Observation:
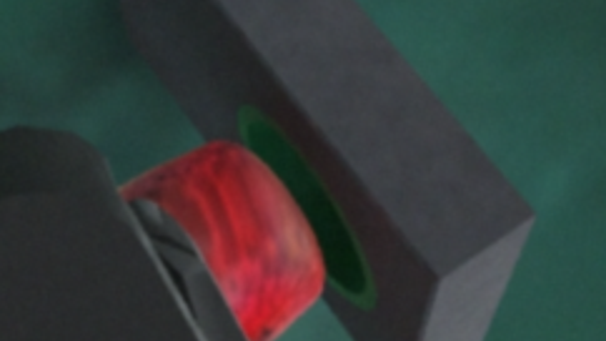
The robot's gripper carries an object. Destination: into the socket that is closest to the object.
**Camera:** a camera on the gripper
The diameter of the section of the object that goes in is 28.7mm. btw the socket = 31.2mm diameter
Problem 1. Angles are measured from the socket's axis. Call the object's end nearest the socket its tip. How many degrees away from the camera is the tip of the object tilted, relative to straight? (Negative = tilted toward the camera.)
5°

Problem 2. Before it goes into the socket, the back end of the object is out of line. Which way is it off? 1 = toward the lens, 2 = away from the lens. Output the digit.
1

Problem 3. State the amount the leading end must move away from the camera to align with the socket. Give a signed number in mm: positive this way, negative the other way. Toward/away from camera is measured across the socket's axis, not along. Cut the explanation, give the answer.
14.7

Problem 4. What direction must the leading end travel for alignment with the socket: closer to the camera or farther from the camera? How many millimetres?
Farther, 14.7 mm

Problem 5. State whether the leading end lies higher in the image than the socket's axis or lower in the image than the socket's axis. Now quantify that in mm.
Higher, 1.8 mm

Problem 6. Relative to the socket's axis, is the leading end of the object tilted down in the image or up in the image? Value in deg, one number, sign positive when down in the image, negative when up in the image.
-1
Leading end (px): (275, 212)
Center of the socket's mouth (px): (304, 208)
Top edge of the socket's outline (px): (249, 121)
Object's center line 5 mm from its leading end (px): (247, 231)
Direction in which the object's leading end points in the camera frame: [0.79, -0.52, 0.32]
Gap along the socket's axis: 7.4 mm
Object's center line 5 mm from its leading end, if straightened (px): (246, 231)
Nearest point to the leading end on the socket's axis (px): (265, 233)
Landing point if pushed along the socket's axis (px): (318, 184)
